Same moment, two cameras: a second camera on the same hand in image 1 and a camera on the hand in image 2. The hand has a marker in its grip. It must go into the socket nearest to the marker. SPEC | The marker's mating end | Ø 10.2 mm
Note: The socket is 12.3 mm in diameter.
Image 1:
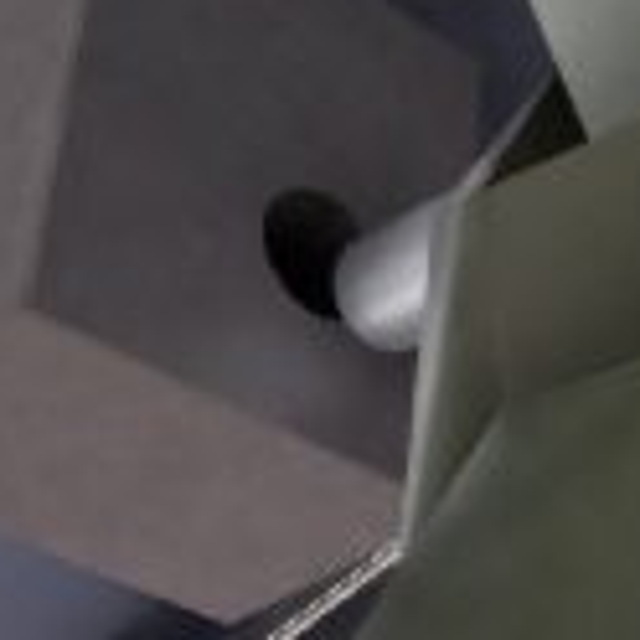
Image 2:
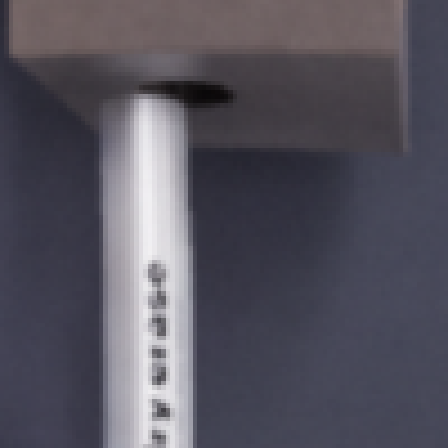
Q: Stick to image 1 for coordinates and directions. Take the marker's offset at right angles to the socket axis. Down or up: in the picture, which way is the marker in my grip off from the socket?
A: down
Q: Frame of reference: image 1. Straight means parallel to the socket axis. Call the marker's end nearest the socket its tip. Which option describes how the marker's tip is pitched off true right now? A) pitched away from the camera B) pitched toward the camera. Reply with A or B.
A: A
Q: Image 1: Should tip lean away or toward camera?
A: toward
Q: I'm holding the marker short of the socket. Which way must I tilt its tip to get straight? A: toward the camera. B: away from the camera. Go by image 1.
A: A
